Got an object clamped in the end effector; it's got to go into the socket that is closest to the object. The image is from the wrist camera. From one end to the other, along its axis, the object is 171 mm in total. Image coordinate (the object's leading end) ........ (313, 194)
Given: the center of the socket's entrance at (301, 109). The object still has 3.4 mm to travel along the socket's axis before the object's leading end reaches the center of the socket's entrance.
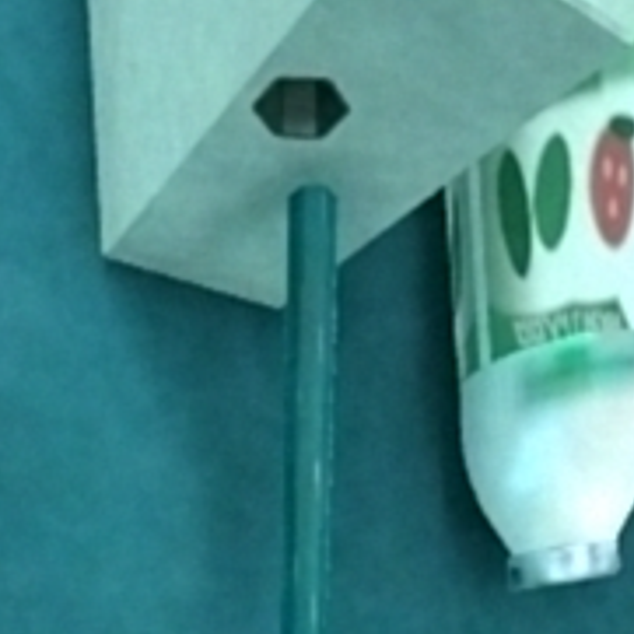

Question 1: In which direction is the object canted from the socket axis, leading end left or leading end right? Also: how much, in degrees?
Right, 1°
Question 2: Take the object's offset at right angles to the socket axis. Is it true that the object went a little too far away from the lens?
Yes
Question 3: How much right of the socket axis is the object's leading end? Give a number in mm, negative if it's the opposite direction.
+1.7
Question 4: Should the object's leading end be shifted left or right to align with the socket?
Left
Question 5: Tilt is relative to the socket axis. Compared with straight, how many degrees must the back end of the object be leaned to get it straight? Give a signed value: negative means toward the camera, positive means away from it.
-2°
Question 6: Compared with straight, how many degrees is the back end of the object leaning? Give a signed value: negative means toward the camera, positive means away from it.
+2°
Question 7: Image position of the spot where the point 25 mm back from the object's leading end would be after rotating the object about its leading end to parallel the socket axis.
(312, 393)
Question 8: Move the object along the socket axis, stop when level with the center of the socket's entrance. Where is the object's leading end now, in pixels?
(313, 166)
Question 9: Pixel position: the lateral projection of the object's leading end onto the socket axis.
(301, 141)
